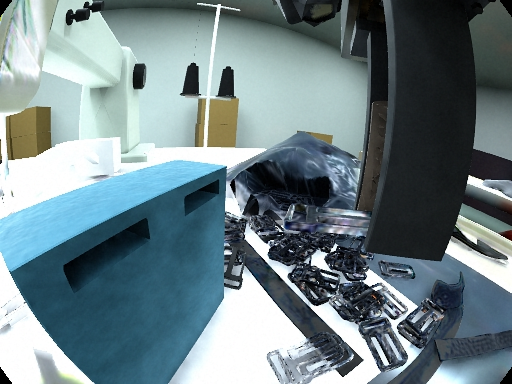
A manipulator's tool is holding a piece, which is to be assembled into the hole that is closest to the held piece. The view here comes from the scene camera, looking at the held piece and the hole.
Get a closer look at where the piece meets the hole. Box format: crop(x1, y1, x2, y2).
crop(140, 50, 410, 320)
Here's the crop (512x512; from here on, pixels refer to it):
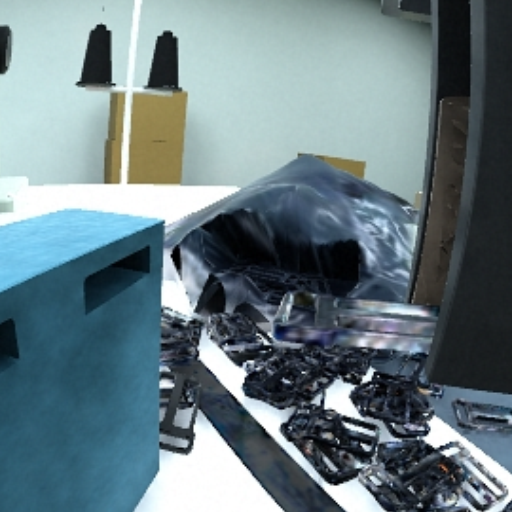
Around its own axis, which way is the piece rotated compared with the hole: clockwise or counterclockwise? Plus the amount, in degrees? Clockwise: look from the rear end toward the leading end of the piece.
4° clockwise
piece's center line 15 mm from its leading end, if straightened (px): x=361, y=325
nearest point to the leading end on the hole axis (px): x=280, y=305
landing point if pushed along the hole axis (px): x=119, y=280
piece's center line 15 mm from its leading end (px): x=362, y=319
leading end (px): x=279, y=311
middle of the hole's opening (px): x=121, y=275
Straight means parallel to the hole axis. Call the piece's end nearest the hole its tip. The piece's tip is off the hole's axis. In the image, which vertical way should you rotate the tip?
Up
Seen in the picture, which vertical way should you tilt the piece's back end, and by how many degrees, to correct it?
Down, 4°
